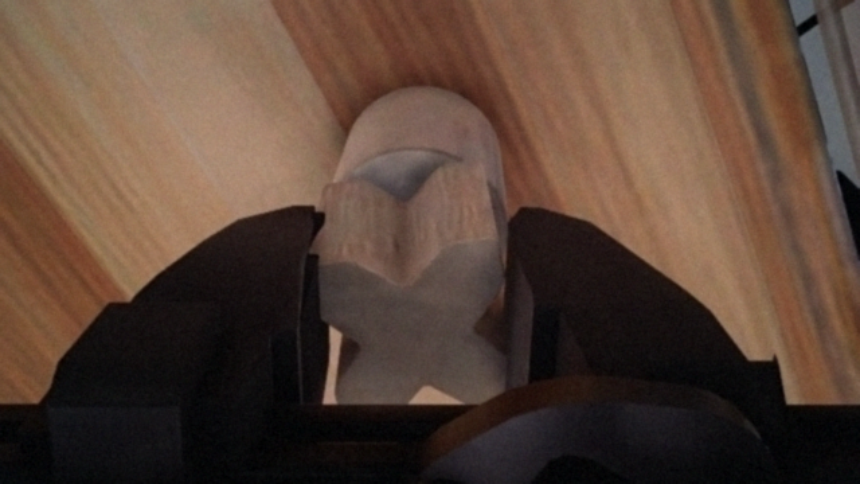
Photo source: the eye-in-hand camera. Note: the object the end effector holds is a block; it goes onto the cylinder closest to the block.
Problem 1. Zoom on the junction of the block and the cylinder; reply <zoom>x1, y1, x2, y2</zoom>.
<zoom>230, 70, 540, 380</zoom>
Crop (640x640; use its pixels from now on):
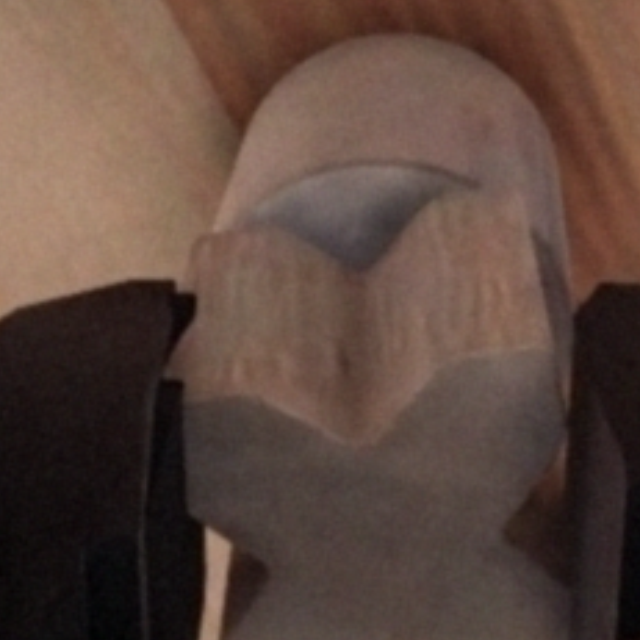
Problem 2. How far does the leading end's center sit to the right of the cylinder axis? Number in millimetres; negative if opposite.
+0.2
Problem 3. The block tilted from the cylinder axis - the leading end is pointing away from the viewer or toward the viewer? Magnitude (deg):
Away, 1.0°
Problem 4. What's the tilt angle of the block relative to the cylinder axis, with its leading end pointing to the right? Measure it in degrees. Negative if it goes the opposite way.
-3.2
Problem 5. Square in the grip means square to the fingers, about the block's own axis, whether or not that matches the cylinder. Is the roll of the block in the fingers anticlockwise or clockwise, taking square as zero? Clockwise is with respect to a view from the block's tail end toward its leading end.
Anticlockwise
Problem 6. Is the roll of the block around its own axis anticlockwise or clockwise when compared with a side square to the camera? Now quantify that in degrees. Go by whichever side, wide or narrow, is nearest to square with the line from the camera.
Anticlockwise, 9.2°
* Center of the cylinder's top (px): (381, 339)
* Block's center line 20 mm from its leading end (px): (384, 514)
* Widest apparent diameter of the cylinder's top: 386 px
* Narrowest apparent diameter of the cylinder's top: 339 px
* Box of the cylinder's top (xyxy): [189, 159, 575, 500]
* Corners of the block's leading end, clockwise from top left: (182, 234), (521, 179), (565, 482), (257, 529)
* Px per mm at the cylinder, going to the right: 13.3
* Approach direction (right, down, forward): [0.03, -0.48, 0.88]
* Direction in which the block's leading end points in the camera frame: [-0.02, -0.47, 0.88]
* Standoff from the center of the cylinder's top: 3.5 mm
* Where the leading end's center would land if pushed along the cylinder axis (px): (384, 341)
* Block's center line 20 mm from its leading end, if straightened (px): (365, 517)
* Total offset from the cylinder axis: 0.3 mm
